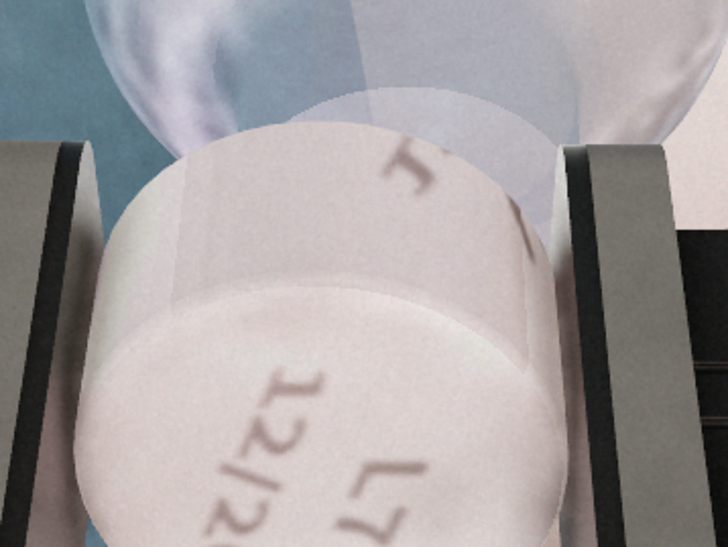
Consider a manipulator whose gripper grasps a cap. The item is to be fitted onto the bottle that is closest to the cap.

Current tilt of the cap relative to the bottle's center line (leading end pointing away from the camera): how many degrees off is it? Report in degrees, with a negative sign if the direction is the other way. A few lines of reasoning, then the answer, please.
If it were straight, the cap would be seen about 44° from end-on
It's seen about 40° from end-on
Its back end leans 44 - 40 = 4° toward the camera, so its leading end points away from the camera
So: 4
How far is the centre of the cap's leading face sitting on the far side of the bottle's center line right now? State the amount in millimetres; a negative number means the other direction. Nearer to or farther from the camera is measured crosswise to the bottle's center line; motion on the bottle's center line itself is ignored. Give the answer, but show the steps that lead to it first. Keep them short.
Leading end at (326, 305), bottle at (407, 226)
Gap along the axis ≈ 8.1 mm
Pushed straight on, it lands at (330, 227)
Its miss has a component of 4.6 px away from the camera
Scale that way ≈ 10.3 px/mm
Offset = 4.6 / 10.3 = 0.4 mm
So: 0.4
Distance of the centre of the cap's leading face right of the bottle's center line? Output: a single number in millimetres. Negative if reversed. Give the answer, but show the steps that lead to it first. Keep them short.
Leading end at (326, 305), bottle at (407, 226)
Gap along the axis ≈ 8.1 mm
Pushed straight on, it lands at (330, 227)
Its miss has a component of 77.4 px left
Scale that way ≈ 13.75 px/mm
Offset = 77.4 / 13.75 = 5.6 mm
So: -5.6
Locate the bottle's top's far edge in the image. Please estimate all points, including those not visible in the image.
(401, 355)
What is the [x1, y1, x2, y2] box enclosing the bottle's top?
[232, 88, 585, 352]
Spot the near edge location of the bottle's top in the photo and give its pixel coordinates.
(413, 84)
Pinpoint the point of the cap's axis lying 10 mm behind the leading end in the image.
(321, 404)
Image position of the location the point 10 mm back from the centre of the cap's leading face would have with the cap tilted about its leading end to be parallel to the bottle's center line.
(320, 412)
